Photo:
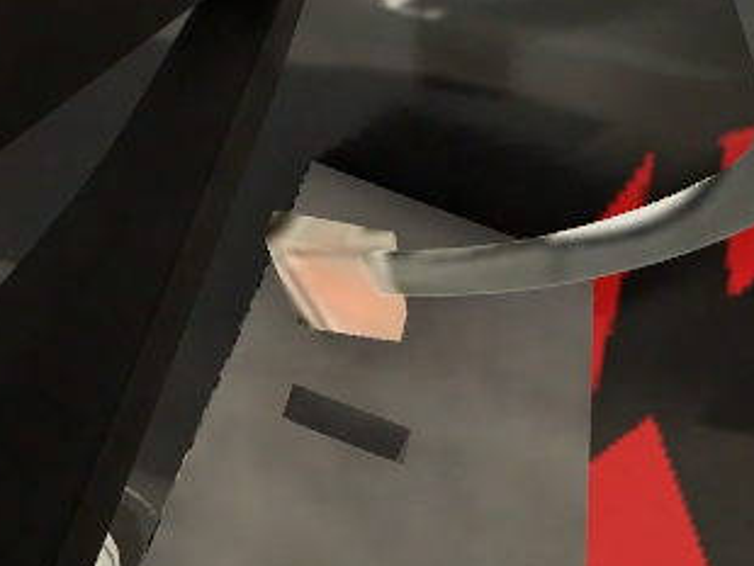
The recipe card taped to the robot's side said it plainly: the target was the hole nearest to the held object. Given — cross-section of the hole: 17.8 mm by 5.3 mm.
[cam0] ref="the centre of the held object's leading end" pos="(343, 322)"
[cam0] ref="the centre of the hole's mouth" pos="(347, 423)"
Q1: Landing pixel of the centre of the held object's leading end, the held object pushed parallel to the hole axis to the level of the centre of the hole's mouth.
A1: (320, 381)

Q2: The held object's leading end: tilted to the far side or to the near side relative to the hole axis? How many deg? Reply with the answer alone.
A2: Far side, 10°

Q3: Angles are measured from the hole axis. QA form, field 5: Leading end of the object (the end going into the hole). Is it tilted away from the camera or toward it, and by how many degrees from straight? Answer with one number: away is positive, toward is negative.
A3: 10°

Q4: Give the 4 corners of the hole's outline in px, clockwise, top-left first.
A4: (293, 383), (411, 429), (403, 465), (281, 417)

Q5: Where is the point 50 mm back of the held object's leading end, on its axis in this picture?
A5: (351, 59)

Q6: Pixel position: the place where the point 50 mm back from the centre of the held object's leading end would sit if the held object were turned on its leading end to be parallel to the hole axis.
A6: (457, 41)

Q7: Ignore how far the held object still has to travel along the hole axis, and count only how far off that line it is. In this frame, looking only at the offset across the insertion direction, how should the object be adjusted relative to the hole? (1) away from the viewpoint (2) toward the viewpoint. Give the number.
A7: 2

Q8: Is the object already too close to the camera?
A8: No

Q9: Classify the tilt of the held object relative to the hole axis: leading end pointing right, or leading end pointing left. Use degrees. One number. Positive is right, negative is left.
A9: +11

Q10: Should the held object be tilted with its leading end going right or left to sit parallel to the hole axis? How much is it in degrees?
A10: Left, 11°

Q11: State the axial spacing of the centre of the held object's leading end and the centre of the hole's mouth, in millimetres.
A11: 13 mm

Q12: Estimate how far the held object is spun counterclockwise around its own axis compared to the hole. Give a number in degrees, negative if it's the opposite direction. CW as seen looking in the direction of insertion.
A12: +1

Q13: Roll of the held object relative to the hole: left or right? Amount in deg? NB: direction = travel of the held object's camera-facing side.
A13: Right, 1°
